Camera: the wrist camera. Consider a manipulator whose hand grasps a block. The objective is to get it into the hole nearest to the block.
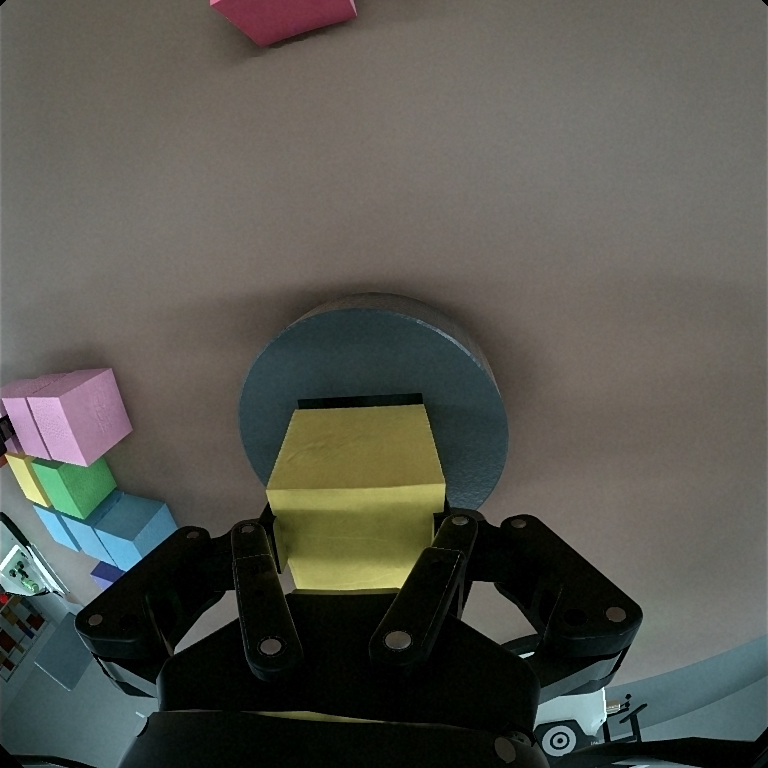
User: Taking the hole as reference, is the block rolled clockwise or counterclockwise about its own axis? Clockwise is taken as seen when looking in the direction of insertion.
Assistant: Clockwise
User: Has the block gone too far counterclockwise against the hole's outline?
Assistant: No
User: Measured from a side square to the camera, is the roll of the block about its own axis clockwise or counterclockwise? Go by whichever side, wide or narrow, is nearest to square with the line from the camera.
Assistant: Counterclockwise
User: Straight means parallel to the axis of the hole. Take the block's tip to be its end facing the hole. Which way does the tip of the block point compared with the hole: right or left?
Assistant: Left
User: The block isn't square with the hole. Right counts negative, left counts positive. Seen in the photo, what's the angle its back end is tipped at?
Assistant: -9°
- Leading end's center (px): (362, 458)
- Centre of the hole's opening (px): (365, 449)
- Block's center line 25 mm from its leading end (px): (361, 490)
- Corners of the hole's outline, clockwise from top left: (296, 398), (422, 392), (429, 493), (320, 493)
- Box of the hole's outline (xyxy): [296, 392, 429, 493]
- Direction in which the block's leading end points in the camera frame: [-0.03, -0.42, 0.91]
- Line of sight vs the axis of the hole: 36°
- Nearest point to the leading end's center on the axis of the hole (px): (362, 458)
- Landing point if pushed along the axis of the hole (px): (365, 449)
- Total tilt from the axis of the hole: 9°
